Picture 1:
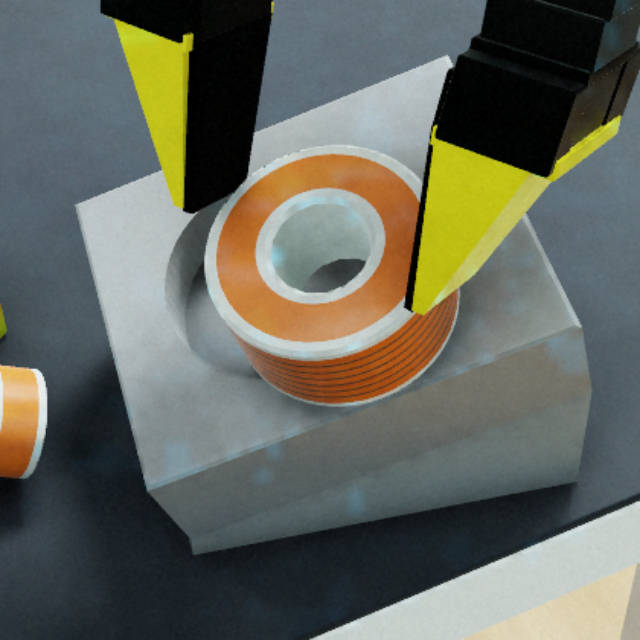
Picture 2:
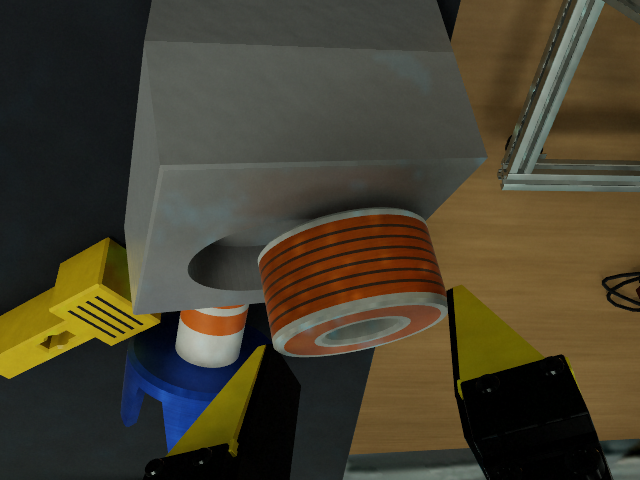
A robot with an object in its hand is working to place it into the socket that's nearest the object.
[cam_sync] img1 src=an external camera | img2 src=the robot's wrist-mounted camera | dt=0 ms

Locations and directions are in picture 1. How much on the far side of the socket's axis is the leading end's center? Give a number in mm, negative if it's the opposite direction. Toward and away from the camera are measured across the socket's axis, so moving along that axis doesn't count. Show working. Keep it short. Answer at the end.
Picture 1: leading end at [346, 303], socket at [277, 270]
Picture 2: leading end at [342, 244], socket at [279, 258]
Let g be the gap along the axis, d the offset away from picture 1's camera, and s the offset to the right in picture 1
s ≈ 9.5 mm
In picture 1 it looks -11.7 mm out along the axis: 0.54 g + 0.84 d - 0.03 s = -11.7
In picture 2 it looks -0.5 mm out along the axis: 0.94 g - 0.08 d - 0.34 s = -0.5
Solving: g = 1.7 mm, d = -14.7 mm
=> -14.7
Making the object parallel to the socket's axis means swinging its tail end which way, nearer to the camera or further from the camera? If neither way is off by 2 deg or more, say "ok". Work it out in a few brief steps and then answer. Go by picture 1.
Leading end at [346, 303]
20 mm back along its center line: [323, 253]
If it were straight, that would be at [323, 252]
The difference has a component of 0.9 px nearer to the camera
At about 4.62 px/mm, that's 0.9 / 4.62 = 0.2 mm
Its tail end leans asin(0.2 / 20) = 1° that way, so its leading end points further from the camera
=> ok
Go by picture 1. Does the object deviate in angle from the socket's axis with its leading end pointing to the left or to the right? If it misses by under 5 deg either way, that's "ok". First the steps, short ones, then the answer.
Leading end at [346, 303]
20 mm back along its center line: [323, 253]
If it were straight, that would be at [323, 252]
The difference has a component of 0.4 px to the left
At about 5.47 px/mm, that's 0.4 / 5.47 = 0.1 mm
Its tail end leans asin(0.1 / 20) = 0° that way
=> ok
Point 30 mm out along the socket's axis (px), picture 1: [237, 192]
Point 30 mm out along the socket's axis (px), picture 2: [300, 370]
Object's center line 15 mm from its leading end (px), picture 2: [355, 299]
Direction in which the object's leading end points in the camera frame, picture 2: [-0.20, -0.91, 0.36]
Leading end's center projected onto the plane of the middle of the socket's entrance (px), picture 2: [340, 238]
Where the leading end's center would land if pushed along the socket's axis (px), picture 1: [347, 307]
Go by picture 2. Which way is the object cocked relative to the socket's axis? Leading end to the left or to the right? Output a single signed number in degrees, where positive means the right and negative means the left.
0
